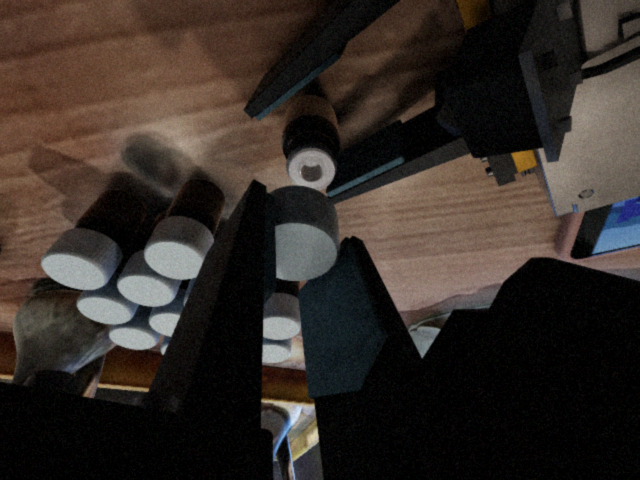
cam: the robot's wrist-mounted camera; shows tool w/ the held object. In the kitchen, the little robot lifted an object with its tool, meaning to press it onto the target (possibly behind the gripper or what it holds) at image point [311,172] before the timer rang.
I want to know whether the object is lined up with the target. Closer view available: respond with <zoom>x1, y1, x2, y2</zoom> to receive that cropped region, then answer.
<zoom>220, 90, 400, 270</zoom>
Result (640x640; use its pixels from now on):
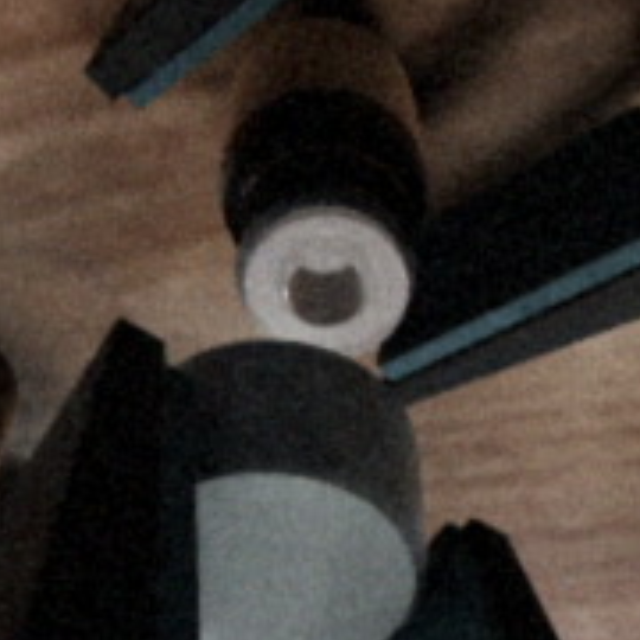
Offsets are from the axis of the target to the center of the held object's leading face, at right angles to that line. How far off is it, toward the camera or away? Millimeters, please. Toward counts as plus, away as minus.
-7 mm
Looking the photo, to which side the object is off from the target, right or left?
Left
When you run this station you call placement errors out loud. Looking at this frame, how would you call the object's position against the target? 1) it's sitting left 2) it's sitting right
1
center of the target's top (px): (326, 292)
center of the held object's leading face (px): (273, 461)
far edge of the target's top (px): (324, 362)
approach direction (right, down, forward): [-0.03, -0.68, 0.74]
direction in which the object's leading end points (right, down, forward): [-0.03, -0.69, 0.72]
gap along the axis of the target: 20 mm
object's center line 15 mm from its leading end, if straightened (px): (269, 575)
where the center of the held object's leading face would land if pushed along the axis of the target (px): (277, 346)
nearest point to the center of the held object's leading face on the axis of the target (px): (329, 405)
